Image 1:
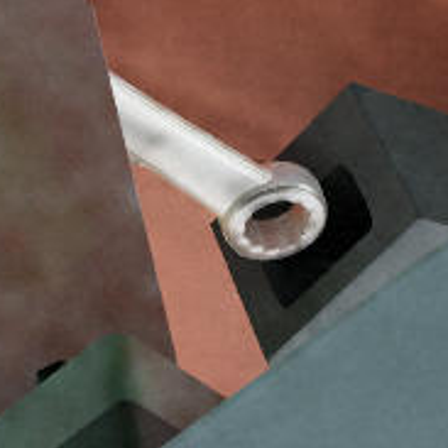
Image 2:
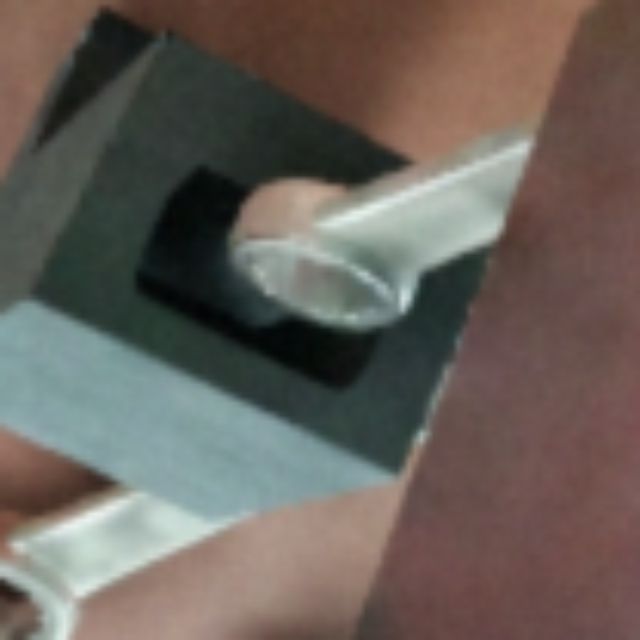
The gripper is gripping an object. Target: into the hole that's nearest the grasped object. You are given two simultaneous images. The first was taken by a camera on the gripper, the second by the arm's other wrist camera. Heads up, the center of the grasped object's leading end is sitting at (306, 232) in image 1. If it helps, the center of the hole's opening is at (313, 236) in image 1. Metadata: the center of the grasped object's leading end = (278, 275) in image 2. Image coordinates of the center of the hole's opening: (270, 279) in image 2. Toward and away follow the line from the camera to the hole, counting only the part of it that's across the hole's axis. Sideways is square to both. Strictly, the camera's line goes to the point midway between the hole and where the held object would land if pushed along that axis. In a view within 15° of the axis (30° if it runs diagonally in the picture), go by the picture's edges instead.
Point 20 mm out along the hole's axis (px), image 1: (210, 208)
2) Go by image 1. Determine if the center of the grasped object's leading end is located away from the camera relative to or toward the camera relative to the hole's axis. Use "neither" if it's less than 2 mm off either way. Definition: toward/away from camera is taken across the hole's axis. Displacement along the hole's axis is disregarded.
neither
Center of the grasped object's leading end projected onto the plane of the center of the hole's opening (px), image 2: (273, 278)
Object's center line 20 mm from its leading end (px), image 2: (411, 219)
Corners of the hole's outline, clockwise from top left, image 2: (188, 159), (409, 272), (352, 399), (123, 286)
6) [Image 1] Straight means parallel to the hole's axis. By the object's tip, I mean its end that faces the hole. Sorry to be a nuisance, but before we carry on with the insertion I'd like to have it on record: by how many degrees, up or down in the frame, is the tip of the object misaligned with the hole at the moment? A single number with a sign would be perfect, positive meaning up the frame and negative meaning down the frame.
-12.8°
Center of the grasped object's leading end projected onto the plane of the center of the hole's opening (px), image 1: (313, 234)
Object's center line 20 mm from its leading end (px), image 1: (212, 173)
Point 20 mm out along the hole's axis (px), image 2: (350, 239)
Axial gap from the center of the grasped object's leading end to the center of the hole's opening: 1 mm
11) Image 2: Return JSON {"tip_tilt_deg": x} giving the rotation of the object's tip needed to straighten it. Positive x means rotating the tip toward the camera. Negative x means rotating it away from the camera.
{"tip_tilt_deg": -12.6}
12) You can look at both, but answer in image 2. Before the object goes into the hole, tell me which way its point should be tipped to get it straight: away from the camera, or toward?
Away
